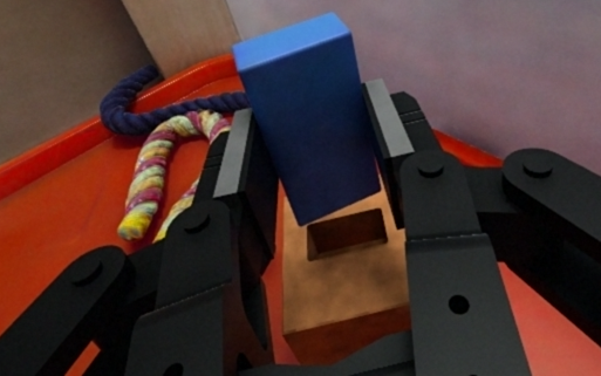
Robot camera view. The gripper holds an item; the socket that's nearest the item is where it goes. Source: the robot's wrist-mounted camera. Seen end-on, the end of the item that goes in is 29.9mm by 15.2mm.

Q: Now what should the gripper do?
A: Twist the item 14° clockwise, as seen from its tail end. Shift the item 6 mm further from the camera. Then slide it straight in.
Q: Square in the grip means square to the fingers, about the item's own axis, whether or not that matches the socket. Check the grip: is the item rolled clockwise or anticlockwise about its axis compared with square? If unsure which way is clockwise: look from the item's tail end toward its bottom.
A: anticlockwise
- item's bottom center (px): [335, 194]
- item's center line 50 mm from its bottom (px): [297, 72]
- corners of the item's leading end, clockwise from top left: [288, 196], [366, 163], [383, 191], [299, 229]
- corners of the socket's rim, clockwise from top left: [305, 225], [380, 207], [389, 242], [307, 262]
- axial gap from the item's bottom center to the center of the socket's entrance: 29 mm
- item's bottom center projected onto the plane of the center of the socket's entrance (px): [351, 244]
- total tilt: 0°
